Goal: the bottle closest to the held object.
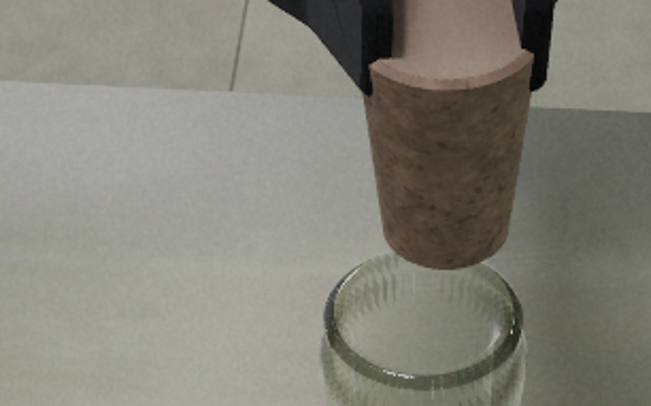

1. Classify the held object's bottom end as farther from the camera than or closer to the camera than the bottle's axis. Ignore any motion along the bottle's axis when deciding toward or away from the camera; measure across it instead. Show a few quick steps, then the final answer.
Bottom at (445, 231), bottle at (423, 310)
Gap along the axis ≈ 13.6 mm
Pushed straight in, it lands at (442, 303)
Its miss has a component of 8.2 px farther from the camera
Scale that way ≈ 5.08 px/mm
Offset = 8.2 / 5.08 = 1.6 mm
Answer: farther
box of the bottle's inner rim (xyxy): [344, 256, 502, 368]
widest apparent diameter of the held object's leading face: 126 px
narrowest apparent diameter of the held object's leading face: 83 px
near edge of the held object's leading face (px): (444, 274)
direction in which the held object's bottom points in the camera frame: [0.07, 0.72, 0.69]
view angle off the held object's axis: 48°
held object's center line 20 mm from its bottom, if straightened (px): (450, 116)
